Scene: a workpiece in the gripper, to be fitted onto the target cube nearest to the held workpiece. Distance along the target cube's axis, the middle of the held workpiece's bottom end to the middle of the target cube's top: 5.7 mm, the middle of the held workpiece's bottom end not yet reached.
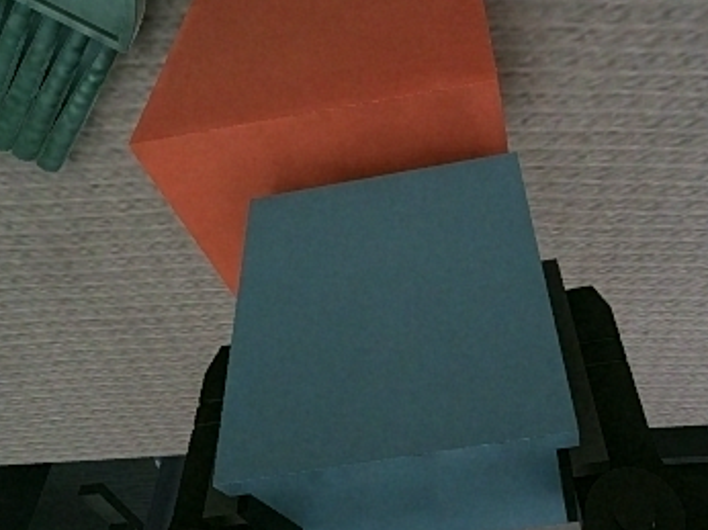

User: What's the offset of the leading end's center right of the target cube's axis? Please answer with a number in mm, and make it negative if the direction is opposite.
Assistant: 11.0

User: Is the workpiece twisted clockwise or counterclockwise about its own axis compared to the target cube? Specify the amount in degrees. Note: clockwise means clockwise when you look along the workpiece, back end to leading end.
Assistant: 0.2° counterclockwise

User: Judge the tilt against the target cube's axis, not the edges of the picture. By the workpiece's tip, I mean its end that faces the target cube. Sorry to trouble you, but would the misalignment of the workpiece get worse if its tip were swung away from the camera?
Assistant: No

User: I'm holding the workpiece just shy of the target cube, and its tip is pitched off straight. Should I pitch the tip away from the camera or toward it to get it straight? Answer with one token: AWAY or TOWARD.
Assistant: AWAY

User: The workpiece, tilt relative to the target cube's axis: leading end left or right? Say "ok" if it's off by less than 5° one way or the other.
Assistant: ok

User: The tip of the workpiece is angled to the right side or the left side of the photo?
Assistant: It is angled to the left side.

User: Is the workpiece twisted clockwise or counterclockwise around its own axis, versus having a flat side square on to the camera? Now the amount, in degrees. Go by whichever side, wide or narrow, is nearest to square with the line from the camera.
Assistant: 10.3° counterclockwise
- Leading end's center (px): [410, 251]
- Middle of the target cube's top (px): [358, 235]
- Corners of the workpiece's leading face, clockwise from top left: [248, 199], [516, 149], [535, 291], [332, 325]
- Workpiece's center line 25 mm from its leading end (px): [417, 361]
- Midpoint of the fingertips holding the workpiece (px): [410, 334]
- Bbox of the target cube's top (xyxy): [124, 77, 532, 341]
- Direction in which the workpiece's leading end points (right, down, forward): [-0.09, -0.76, 0.64]
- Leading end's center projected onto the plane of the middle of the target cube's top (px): [409, 231]
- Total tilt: 5.3°
